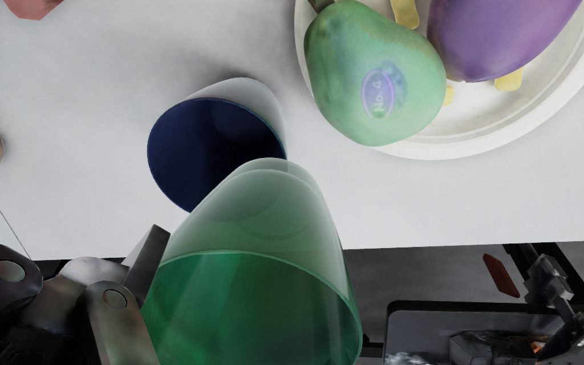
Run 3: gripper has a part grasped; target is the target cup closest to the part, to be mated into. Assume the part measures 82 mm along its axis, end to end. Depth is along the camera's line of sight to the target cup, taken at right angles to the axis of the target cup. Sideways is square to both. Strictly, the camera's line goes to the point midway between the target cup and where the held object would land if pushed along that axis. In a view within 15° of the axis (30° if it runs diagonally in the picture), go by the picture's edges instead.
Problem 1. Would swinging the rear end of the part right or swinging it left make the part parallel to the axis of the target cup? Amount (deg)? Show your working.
Leading end at (272,200)
50 mm back along its center line: (259,272)
If it were straight, that would be at (255,272)
The difference has a component of 3.0 px right
At about 2.5 px/mm, that's 3.0 / 2.5 = 1.2 mm
Its rear end leans asin(1.2 / 50) = 1° that way, so its leading end points left
Answer: 1° left
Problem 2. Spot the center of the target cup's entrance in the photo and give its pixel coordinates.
(217,165)
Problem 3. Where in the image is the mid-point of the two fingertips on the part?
(245,298)
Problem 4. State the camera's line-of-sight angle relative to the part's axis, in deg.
35
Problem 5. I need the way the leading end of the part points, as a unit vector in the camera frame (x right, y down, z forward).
[0.07, -0.53, 0.85]
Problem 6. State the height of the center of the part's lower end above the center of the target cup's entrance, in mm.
22.0
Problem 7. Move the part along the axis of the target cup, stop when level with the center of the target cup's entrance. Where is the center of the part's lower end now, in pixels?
(278,178)
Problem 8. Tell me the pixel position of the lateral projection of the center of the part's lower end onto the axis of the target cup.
(206,186)
